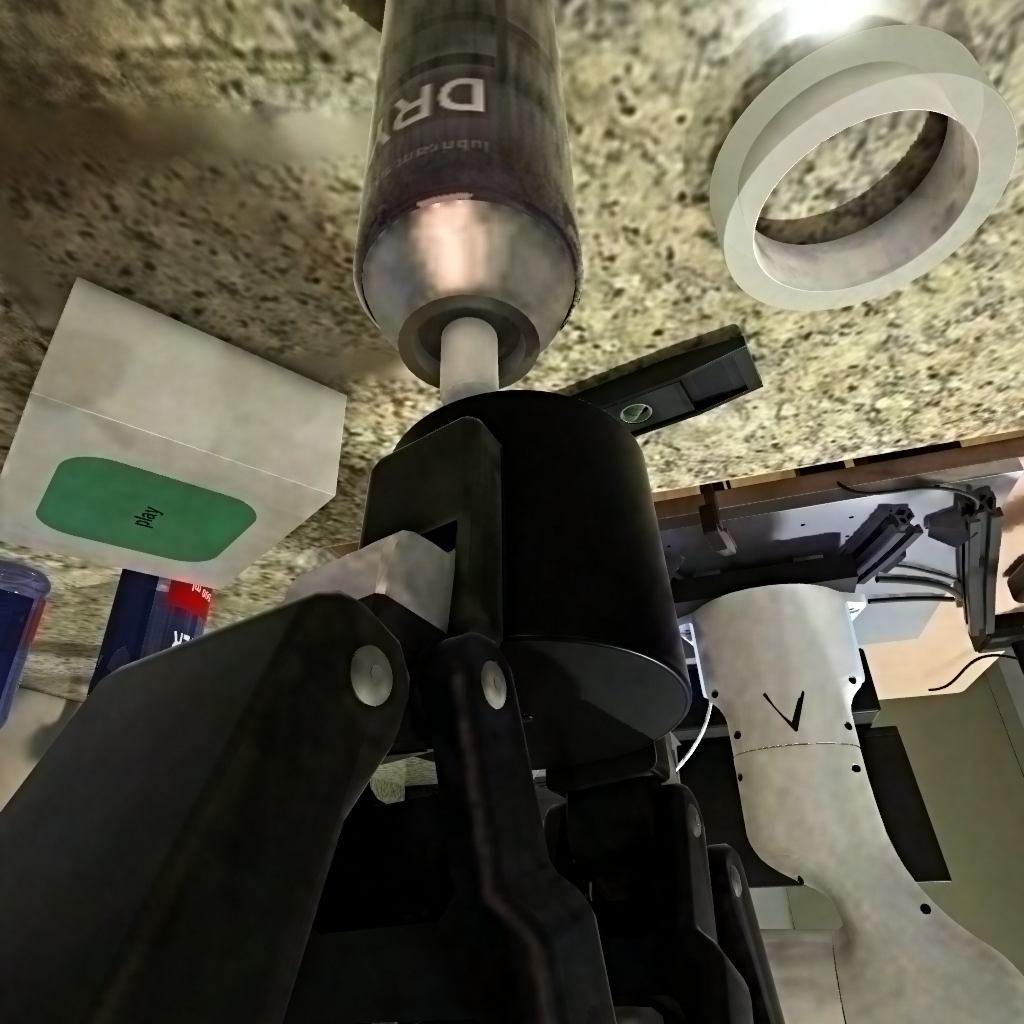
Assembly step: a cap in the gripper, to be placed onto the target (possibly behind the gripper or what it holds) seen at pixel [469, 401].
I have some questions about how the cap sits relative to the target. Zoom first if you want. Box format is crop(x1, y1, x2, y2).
crop(310, 260, 780, 730)
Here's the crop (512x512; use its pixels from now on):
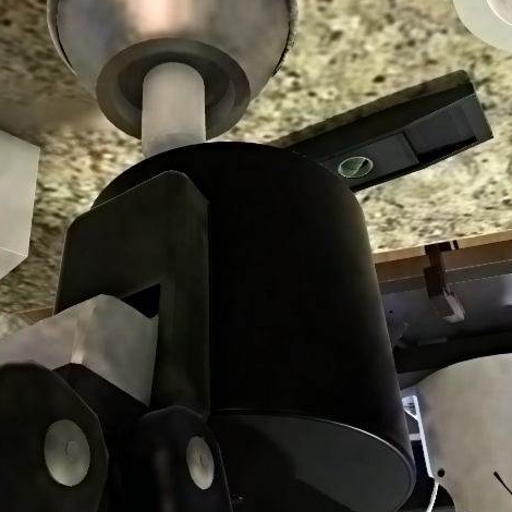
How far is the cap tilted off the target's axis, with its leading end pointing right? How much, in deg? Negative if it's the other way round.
0
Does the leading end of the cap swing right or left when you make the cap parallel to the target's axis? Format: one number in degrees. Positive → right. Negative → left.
0
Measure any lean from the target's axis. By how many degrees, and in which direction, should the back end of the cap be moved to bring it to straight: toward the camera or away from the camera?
10°, away from the camera
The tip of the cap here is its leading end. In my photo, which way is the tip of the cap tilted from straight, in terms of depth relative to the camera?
Away from the camera
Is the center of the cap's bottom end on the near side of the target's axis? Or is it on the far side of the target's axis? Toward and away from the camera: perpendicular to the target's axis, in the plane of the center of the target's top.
far side
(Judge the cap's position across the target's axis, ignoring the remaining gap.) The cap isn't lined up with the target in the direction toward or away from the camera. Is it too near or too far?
Too far
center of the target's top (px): [173, 154]
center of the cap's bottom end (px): [224, 249]
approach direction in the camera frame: [-0.03, -0.88, 0.48]
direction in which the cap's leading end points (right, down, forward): [-0.03, -0.78, 0.63]
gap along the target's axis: 17 mm
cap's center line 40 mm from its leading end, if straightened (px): [232, 469]
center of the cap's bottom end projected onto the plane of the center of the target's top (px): [222, 175]
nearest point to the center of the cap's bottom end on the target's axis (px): [173, 230]
